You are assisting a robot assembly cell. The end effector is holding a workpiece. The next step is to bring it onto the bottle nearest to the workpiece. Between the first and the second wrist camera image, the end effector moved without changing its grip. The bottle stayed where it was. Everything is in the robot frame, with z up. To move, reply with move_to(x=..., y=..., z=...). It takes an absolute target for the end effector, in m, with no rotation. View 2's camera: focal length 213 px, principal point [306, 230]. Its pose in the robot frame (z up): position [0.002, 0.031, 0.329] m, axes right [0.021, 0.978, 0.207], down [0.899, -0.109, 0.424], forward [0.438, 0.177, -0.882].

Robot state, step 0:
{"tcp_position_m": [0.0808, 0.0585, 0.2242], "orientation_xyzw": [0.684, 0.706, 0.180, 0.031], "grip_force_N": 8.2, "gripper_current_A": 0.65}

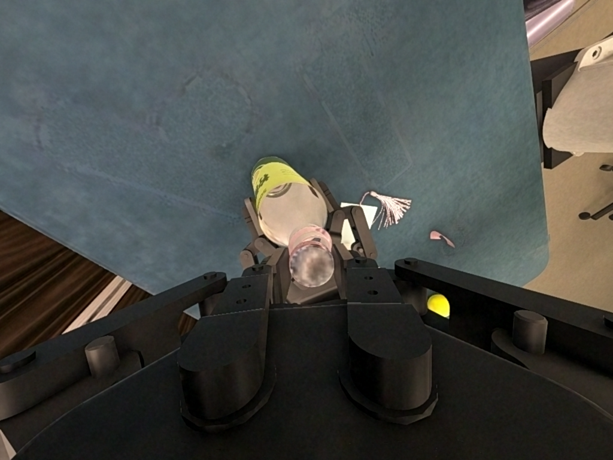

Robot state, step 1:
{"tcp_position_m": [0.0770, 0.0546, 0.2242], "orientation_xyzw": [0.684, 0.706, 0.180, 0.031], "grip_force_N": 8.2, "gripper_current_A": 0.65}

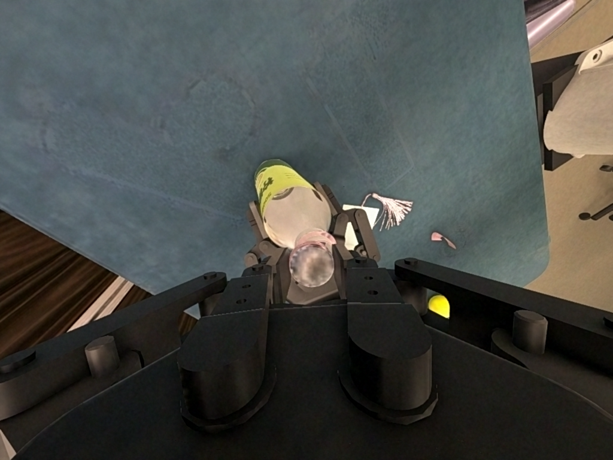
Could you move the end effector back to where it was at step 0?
move_to(x=0.0808, y=0.0585, z=0.2242)
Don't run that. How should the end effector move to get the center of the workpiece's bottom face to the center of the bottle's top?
move_to(x=0.0777, y=0.0616, z=0.2179)
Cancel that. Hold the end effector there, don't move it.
move_to(x=0.0770, y=0.0546, z=0.2242)
